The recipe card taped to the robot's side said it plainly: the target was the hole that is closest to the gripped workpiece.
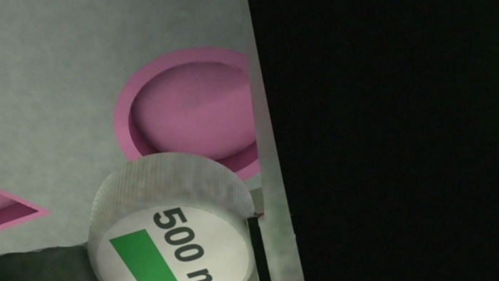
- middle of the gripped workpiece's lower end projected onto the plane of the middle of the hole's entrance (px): [174, 110]
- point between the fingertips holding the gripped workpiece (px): [170, 221]
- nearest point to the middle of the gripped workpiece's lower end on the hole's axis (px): [206, 232]
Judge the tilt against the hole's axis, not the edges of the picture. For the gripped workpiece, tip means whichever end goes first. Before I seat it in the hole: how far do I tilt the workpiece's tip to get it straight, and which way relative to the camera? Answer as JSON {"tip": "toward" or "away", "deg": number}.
{"tip": "toward", "deg": 5}
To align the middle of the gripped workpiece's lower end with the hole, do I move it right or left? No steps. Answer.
right
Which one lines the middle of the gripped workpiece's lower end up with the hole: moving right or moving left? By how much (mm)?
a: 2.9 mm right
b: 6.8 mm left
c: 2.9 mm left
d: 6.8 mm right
d
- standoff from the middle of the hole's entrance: 35.9 mm
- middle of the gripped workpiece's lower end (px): [173, 217]
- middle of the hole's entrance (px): [202, 125]
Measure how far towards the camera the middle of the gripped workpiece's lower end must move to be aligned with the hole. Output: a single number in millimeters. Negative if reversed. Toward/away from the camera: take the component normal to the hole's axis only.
-4.7
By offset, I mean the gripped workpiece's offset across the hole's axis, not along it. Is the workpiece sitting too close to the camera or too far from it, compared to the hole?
Too close
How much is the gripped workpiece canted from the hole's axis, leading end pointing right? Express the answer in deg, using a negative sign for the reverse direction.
0
